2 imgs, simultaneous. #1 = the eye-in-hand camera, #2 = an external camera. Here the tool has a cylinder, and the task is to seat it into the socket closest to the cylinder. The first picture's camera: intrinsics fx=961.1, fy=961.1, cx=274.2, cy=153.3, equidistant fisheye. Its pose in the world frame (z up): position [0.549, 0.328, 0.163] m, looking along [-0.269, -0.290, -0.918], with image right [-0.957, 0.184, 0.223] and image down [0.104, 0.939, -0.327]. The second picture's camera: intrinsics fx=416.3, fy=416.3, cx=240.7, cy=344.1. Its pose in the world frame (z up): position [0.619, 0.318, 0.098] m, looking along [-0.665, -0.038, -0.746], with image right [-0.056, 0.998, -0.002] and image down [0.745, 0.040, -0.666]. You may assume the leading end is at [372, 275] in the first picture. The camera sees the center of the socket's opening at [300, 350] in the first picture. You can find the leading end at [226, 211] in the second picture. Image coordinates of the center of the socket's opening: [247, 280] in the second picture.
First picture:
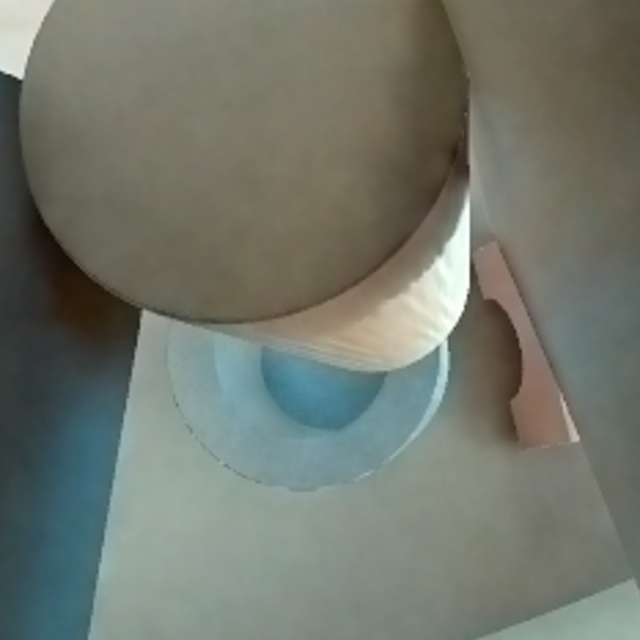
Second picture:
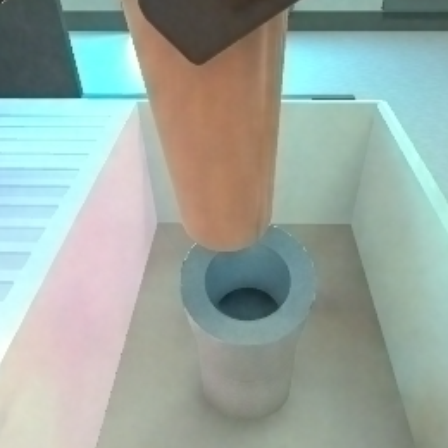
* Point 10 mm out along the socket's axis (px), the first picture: [290, 347]
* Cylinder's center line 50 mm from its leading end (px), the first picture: [324, 212]
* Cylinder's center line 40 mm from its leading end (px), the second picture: [216, 108]
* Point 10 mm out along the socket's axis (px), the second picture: [247, 266]
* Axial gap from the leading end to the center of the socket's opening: 17 mm
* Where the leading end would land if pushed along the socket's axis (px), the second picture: [228, 240]
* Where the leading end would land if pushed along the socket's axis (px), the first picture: [382, 287]

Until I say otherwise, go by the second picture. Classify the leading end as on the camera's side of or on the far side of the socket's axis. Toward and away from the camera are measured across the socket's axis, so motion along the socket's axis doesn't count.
Far side

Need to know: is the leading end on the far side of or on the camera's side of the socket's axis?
Far side

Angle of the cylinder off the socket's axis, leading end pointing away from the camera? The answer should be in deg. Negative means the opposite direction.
0.1

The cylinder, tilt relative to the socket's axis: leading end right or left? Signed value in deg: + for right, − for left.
0.6
